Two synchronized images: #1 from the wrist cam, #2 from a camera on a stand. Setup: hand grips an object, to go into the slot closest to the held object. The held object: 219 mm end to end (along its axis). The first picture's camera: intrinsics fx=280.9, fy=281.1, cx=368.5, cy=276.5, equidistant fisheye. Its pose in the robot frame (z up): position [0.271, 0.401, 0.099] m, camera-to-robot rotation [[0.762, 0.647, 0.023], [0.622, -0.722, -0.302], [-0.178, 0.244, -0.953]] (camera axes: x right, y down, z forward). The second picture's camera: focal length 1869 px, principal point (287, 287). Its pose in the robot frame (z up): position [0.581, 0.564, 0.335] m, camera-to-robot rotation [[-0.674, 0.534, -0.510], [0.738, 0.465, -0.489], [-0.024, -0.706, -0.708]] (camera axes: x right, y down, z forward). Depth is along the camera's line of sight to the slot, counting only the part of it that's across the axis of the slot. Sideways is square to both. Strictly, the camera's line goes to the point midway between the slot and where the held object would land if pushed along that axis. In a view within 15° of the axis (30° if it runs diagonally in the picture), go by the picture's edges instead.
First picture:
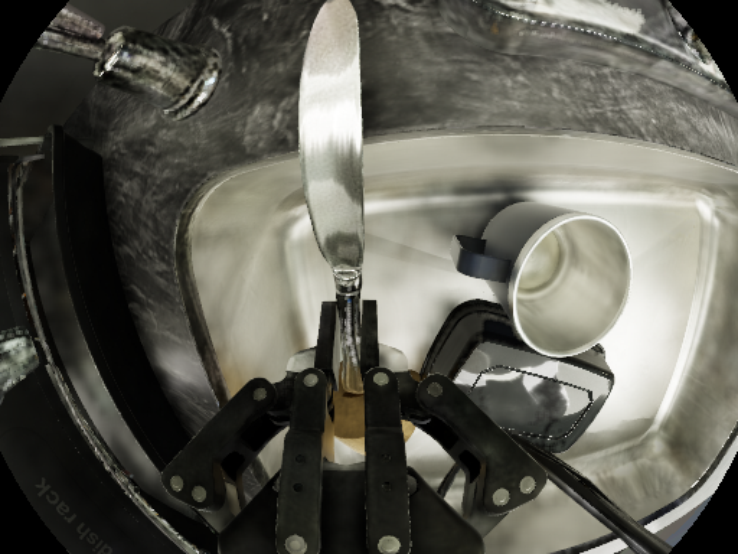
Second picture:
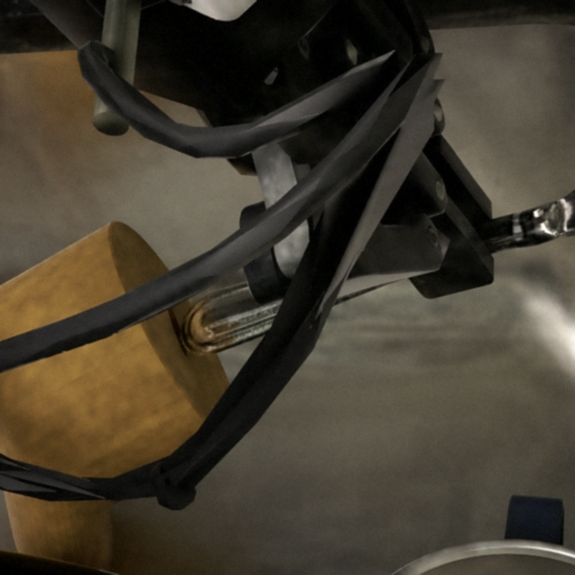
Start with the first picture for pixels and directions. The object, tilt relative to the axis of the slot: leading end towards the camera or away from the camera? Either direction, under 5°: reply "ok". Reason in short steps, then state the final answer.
Leading end at (359, 392)
50 mm back along its center line: (354, 359)
If it were straight, that would be at (328, 356)
The difference has a component of 15.5 px towards the camera
At about 1.18 px/mm, that's 15.5 / 1.18 = 13.1 mm
Its rear end leans asin(13.1 / 50) = 15° that way, so its leading end points away from the camera
Final answer: away
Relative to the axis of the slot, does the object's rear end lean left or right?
right
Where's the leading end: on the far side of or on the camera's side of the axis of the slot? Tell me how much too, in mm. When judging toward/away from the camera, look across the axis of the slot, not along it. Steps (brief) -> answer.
The first picture: leading end at (359, 392), slot at (356, 393)
The second picture: leading end at (182, 330), slot at (176, 328)
Let g be the gap along the axis, d the offset away from the first picture's camera, and s the offset to the right in the first picture
s ≈ 1.8 mm
In the first picture it looks -1.3 mm out along the axis: 0.59 g + 0.8 d - 0.01 s = -1.3
In the second picture it looks 1.1 mm out along the axis: 0.98 g + 0.21 d - 0.03 s = 1.1
Solving: g = 1.8 mm, d = -2.9 mm
Final answer: 2.9 mm to the camera's side
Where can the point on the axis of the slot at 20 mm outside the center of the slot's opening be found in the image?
(345, 380)
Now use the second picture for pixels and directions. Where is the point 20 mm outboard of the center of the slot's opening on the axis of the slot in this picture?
(234, 296)
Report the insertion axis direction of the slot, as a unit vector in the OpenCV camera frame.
[-0.86, 0.48, 0.15]
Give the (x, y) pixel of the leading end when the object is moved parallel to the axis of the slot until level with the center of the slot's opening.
(177, 333)
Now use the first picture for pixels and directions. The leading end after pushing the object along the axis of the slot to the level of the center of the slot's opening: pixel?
(359, 394)
